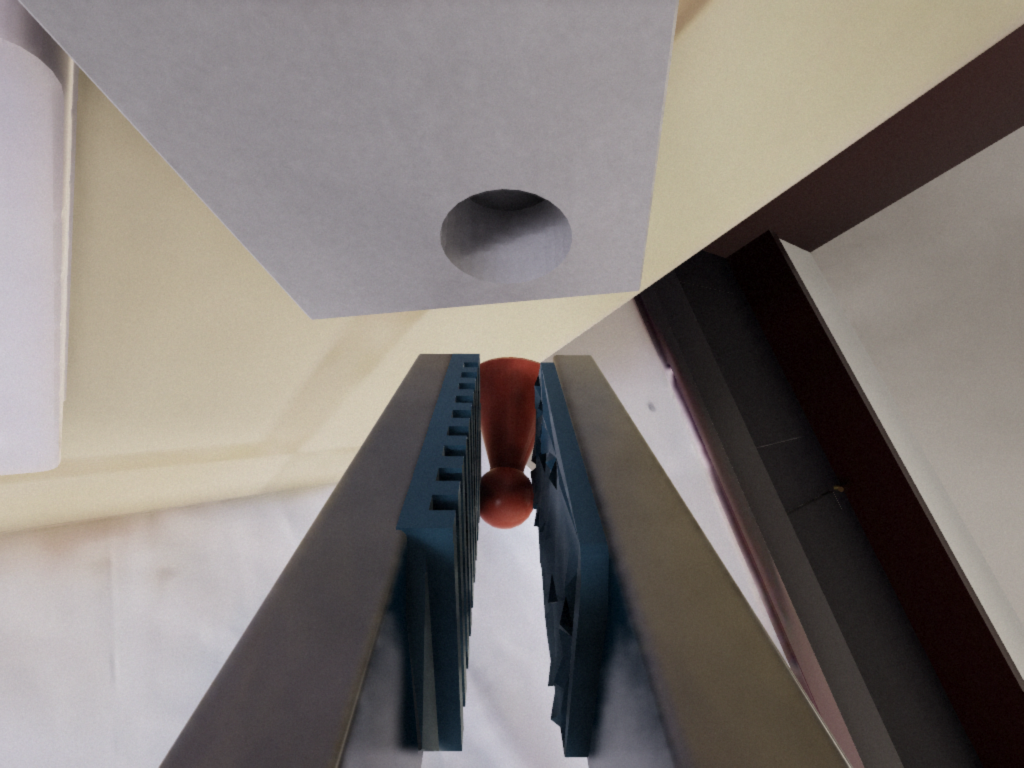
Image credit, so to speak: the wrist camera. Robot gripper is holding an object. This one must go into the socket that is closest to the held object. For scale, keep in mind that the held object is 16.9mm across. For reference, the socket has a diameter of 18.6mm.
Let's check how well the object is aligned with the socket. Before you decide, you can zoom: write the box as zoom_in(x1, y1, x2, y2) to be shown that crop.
zoom_in(300, 130, 770, 600)
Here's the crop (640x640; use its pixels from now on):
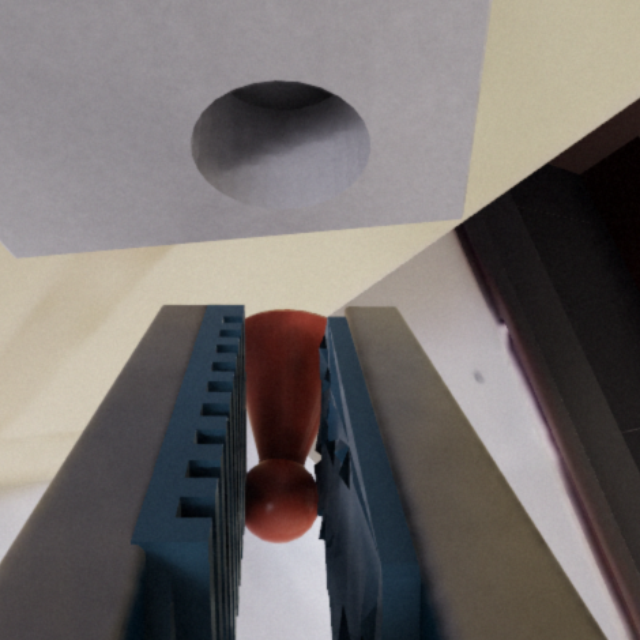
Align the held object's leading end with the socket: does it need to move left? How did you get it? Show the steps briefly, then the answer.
Leading end at [291, 341], socket at [280, 152]
Gap along the axis ≈ 9.2 mm
Pushed straight in, it lands at [291, 282]
Its miss has a component of 11.5 px right
Scale that way ≈ 8.2 px/mm
Offset = 11.5 / 8.2 = 1.4 mm
So: Yes
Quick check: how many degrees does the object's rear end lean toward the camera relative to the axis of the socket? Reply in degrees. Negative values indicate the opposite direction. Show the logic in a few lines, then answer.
If it were straight, the object would be seen about 63° from end-on
It's seen about 60° from end-on
Its rear end leans 63 - 60 = 3° toward the camera, so its leading end points away from the camera
So: 3
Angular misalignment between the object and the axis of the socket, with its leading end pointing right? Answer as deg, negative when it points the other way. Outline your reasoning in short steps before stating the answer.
Leading end at [291, 341]
20 mm back along its center line: [279, 487]
If it were straight, that would be at [291, 490]
The difference has a component of 11.8 px left
At about 8.42 px/mm, that's 11.8 / 8.42 = 1.4 mm
Its rear end leans asin(1.4 / 20) = 4° that way, so its leading end points right
So: 4
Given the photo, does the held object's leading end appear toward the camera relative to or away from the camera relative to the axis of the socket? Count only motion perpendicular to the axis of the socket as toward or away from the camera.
Away
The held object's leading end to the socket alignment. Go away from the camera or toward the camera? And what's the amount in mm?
Toward, 25.5 mm
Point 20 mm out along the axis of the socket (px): [278, 319]
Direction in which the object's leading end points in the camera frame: [0.07, -0.87, 0.49]
